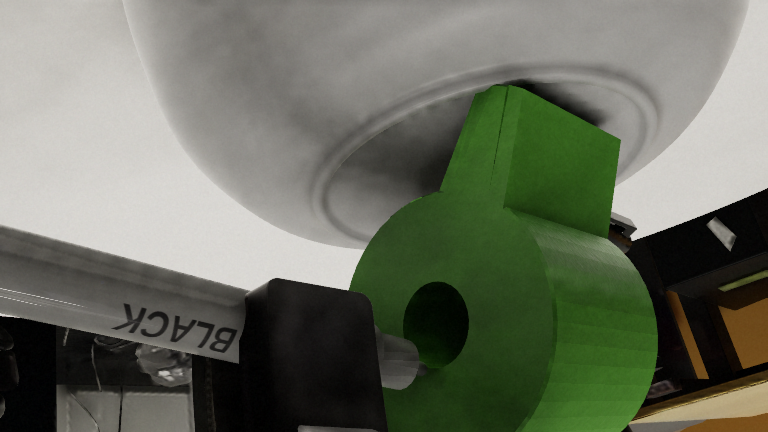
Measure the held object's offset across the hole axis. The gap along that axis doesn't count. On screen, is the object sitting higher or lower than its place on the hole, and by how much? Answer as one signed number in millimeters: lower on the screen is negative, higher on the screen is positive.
-9.0 mm
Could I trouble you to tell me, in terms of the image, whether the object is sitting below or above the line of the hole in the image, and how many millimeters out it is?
Below, 9.0 mm
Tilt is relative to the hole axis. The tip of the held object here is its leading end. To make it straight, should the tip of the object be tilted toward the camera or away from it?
The tip should be tilted 4° away from the camera.
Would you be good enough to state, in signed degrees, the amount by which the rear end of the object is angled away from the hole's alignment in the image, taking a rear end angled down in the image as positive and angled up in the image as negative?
-8°
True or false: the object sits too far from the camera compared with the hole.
True
